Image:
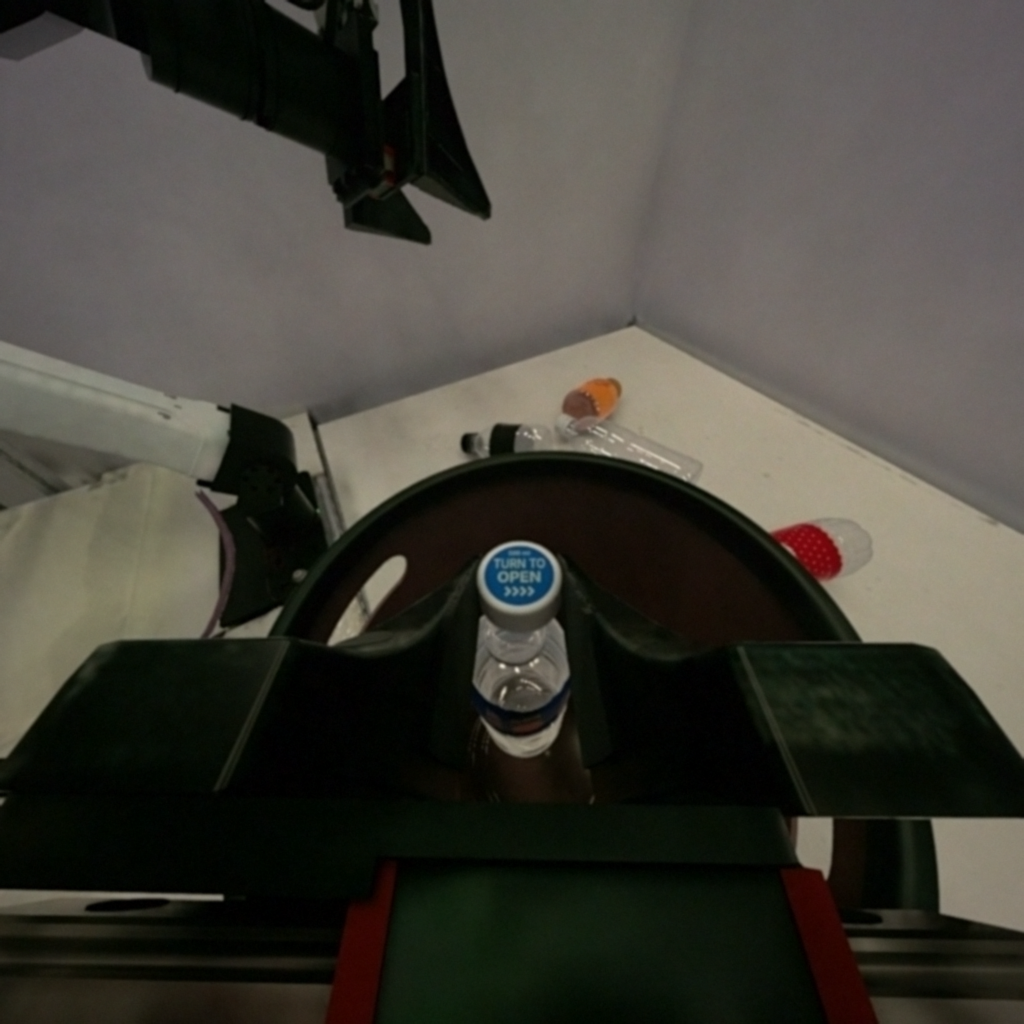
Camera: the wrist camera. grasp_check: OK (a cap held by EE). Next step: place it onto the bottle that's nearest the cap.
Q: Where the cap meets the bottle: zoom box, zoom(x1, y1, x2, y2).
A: zoom(450, 530, 630, 710)
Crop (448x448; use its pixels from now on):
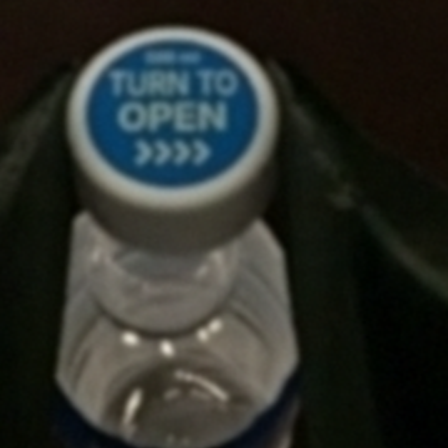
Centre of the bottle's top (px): (158, 221)
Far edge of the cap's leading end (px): (165, 78)
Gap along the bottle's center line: 30.1 mm

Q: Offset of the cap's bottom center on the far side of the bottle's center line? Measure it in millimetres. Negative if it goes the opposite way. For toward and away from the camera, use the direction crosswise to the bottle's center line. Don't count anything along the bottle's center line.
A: -4.2

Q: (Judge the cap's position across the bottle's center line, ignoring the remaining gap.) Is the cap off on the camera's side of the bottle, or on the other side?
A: the camera's side
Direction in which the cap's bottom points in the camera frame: [0.04, 0.67, 0.74]
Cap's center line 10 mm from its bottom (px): (172, 127)

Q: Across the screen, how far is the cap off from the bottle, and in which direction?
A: 3.7 mm to the right
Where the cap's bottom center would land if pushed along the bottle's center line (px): (180, 241)
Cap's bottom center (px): (174, 161)
